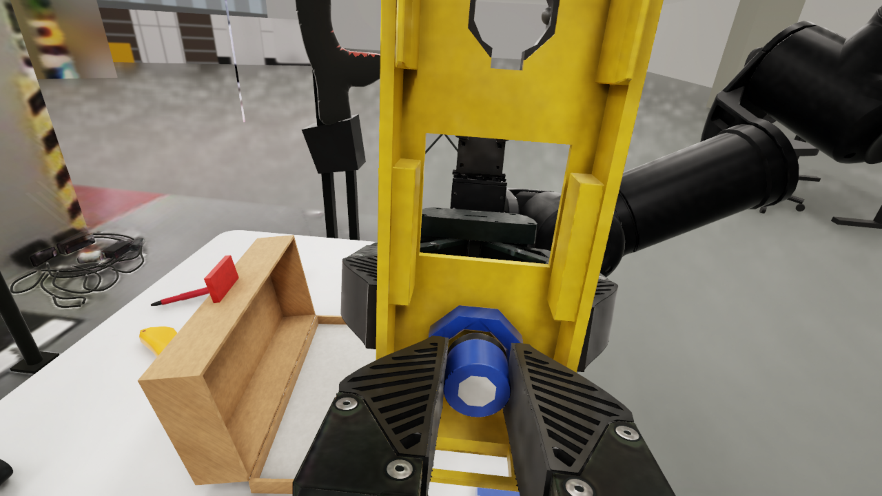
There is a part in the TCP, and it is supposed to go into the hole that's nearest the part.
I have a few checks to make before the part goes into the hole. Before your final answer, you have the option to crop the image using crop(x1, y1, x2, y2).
crop(420, 280, 560, 420)
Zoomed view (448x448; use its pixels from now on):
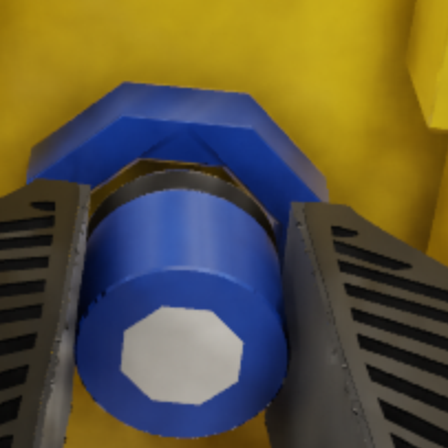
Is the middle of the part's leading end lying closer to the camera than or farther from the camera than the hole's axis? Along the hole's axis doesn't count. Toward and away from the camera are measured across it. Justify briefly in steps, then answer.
Leading end at (179, 240), hole at (170, 251)
Gap along the axis ≈ 4.4 mm
Pushed straight in, it lands at (178, 218)
Its miss has a component of 33.0 px closer to the camera
Scale that way ≈ 7.03 px/mm
Offset = 33.0 / 7.03 = 4.7 mm
Final answer: closer
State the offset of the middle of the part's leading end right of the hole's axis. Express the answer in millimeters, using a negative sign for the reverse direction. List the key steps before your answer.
Leading end at (179, 240), hole at (170, 251)
Gap along the axis ≈ 4.4 mm
Pushed straight in, it lands at (178, 218)
Its miss has a component of 8.4 px right
Scale that way ≈ 8.46 px/mm
Offset = 8.4 / 8.46 = 1.0 mm
Final answer: 1.0
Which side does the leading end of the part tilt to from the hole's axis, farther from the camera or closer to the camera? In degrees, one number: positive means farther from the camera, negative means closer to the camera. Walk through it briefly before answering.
If it were straight, the part would be seen about 36° from end-on
It's seen about 36° from end-on
Its rear end leans 36 - 36 = 0°
Final answer: 0
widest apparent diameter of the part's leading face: 182 px
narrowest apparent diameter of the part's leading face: 150 px
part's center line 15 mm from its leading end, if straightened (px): (180, 326)
